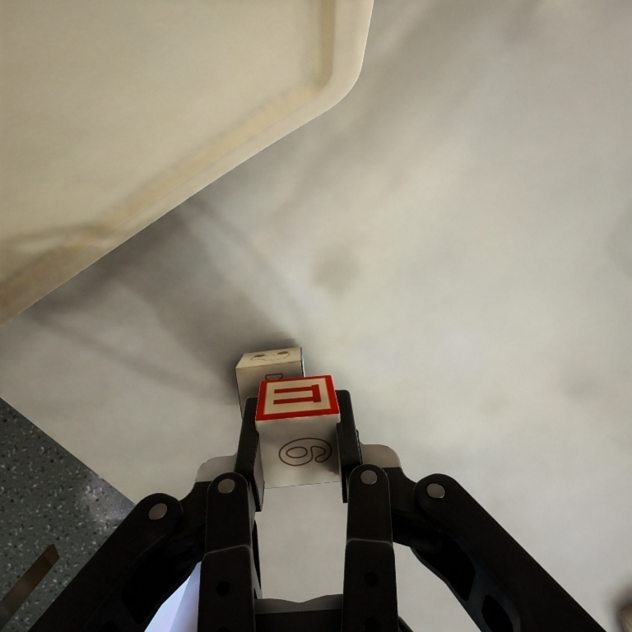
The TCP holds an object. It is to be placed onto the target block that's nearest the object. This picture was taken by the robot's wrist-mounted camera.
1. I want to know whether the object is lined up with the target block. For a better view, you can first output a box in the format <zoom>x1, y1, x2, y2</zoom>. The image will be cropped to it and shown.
<zoom>180, 220, 430, 470</zoom>
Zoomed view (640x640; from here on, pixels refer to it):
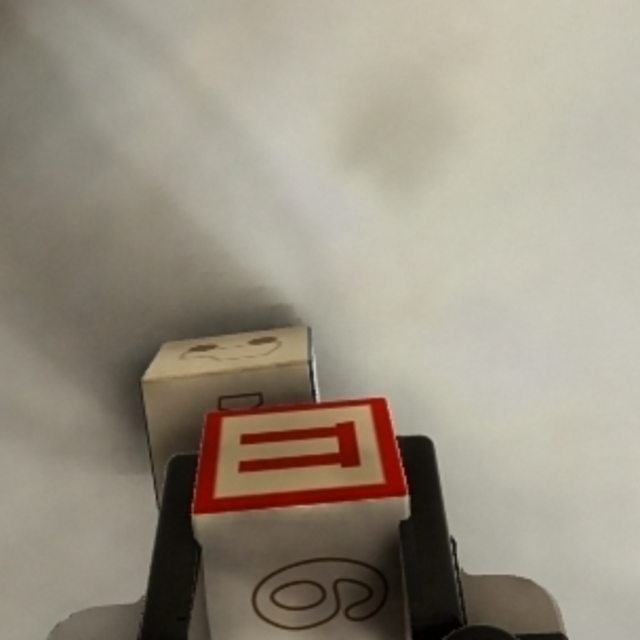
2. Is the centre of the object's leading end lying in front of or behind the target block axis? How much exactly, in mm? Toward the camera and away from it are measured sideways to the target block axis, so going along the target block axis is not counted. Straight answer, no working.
behind, 1.8 mm
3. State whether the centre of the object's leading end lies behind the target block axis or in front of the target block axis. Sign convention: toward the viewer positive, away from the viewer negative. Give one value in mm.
-1.8
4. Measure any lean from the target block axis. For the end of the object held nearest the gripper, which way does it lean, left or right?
right
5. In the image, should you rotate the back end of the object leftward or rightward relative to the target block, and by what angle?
Leftward, 3°
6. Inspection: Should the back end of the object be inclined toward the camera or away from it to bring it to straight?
The back end should be inclined 11° toward the camera.
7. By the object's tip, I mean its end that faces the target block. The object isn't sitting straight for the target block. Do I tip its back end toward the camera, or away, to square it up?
Toward
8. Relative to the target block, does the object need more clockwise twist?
No.
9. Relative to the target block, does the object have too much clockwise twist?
Yes.
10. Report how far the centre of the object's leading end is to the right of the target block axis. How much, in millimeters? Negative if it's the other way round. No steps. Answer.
11.9
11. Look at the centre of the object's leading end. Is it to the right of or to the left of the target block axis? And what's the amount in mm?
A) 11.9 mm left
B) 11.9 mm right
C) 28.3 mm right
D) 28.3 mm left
B
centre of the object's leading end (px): (302, 482)
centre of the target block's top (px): (235, 453)
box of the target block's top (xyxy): [136, 358, 332, 547]
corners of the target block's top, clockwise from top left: (136, 379), (312, 358), (332, 525), (160, 547)
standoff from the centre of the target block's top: 6.0 mm
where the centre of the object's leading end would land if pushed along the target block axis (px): (302, 470)
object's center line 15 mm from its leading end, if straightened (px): (302, 517)
